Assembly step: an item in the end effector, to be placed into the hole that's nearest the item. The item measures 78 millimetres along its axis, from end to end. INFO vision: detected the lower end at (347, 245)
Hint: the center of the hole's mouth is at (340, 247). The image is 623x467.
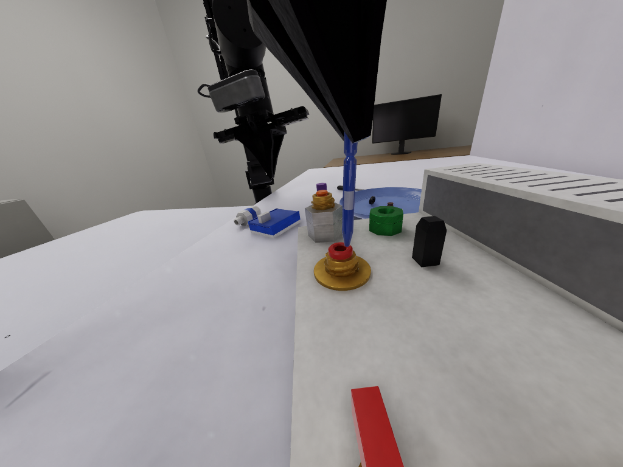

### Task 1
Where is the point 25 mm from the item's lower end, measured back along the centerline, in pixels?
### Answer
(348, 212)

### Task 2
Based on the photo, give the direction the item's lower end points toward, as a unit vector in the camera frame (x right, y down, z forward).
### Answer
[0.04, 0.91, 0.41]

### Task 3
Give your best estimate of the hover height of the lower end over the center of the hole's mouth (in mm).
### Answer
2.2

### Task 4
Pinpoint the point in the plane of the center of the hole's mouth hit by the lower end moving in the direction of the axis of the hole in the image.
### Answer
(347, 248)

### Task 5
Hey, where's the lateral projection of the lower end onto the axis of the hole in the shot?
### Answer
(340, 244)

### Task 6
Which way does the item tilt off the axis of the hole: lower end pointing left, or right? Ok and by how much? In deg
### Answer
4° left

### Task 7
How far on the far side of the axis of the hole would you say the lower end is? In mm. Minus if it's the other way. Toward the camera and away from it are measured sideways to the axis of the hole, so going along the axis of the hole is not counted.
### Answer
-2.0

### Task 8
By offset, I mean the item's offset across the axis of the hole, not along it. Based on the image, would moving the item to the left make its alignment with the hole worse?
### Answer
No

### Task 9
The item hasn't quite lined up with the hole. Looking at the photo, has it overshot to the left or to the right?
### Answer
It has overshot to the right.

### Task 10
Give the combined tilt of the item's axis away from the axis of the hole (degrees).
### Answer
4
